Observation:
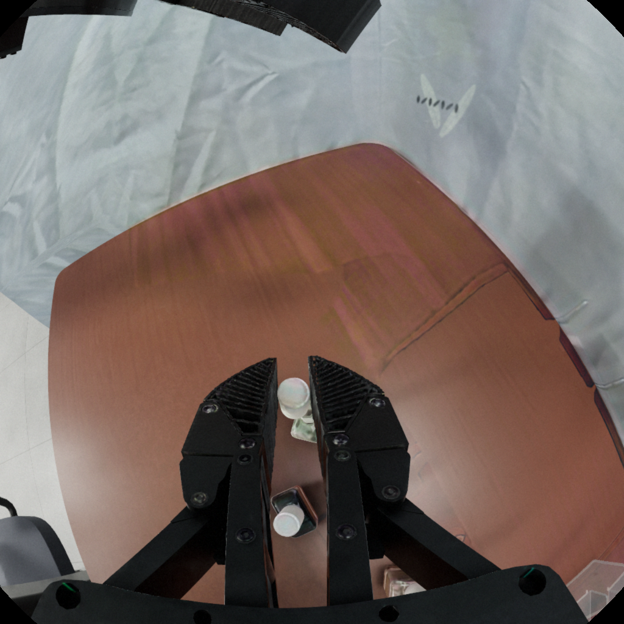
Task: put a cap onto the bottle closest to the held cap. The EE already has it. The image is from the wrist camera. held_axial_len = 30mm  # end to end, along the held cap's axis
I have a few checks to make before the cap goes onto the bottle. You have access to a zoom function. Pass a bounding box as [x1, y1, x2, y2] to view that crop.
[250, 350, 350, 450]
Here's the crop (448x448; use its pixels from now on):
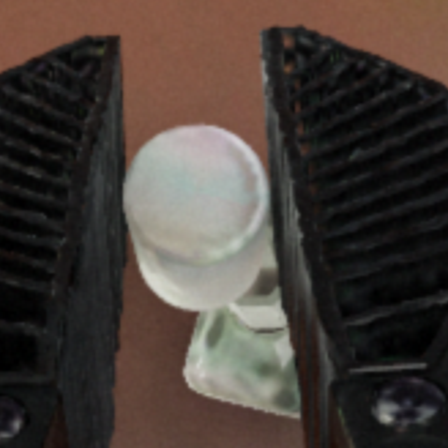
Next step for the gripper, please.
Swing the cap's top 6° left, pivoting on its lower end. Shift the cap 6.0 mm right. Then guide it straight on.
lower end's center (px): [200, 249]
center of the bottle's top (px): [254, 266]
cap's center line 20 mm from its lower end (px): [197, 213]
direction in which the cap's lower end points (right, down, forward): [-0.04, 0.51, 0.86]
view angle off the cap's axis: 12°
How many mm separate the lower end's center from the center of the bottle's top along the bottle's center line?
Unclear from nearly end-on: roughly 6 to 25 mm. A side view would help.
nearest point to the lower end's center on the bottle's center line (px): [246, 248]
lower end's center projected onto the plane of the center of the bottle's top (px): [211, 267]
